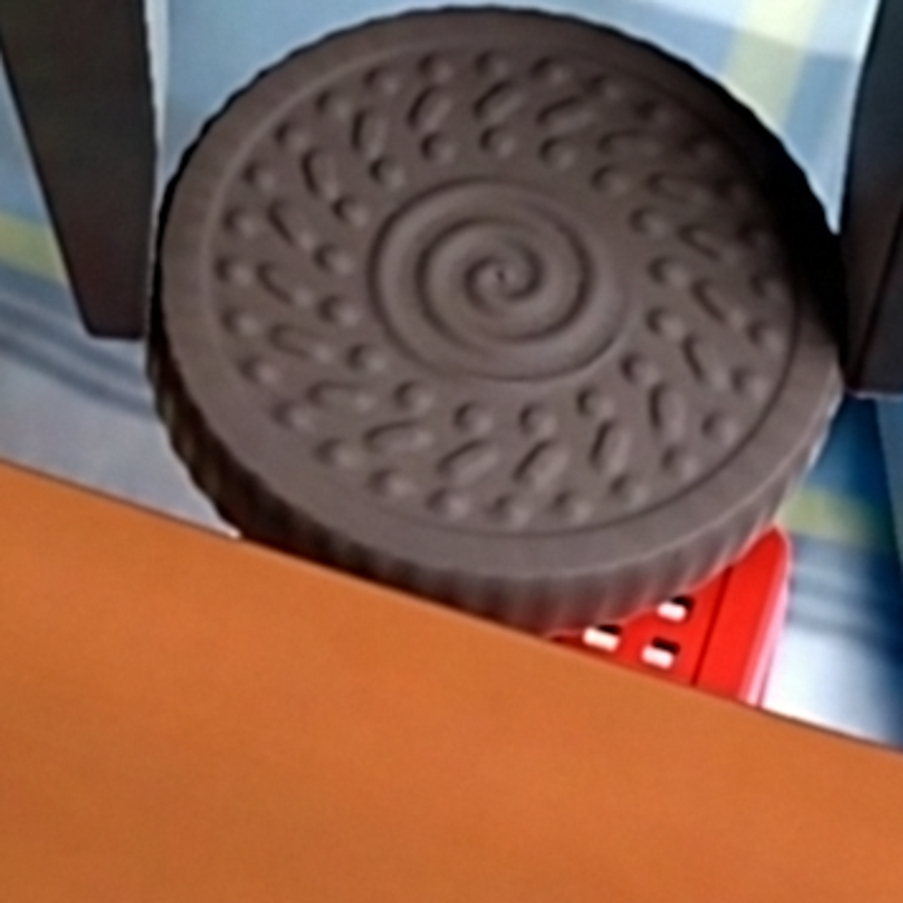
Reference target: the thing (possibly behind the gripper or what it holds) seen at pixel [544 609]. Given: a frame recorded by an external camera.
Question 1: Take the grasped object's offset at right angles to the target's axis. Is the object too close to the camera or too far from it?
Too far

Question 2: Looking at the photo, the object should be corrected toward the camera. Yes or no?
Yes

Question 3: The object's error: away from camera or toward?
Away from the camera.

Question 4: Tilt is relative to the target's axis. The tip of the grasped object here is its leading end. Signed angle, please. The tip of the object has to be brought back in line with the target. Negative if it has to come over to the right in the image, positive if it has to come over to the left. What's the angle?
-2°

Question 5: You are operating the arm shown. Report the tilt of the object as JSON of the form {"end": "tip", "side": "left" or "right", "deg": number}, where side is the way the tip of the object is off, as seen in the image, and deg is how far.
{"end": "tip", "side": "left", "deg": 2}

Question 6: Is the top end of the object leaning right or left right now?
Right

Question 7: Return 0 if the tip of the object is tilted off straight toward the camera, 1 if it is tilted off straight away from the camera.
1

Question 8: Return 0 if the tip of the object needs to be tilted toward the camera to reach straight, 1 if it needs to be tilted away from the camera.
0

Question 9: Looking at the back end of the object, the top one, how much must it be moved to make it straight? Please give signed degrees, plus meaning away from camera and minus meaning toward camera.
+9°

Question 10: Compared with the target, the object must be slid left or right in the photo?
Right

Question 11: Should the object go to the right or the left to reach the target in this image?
The right
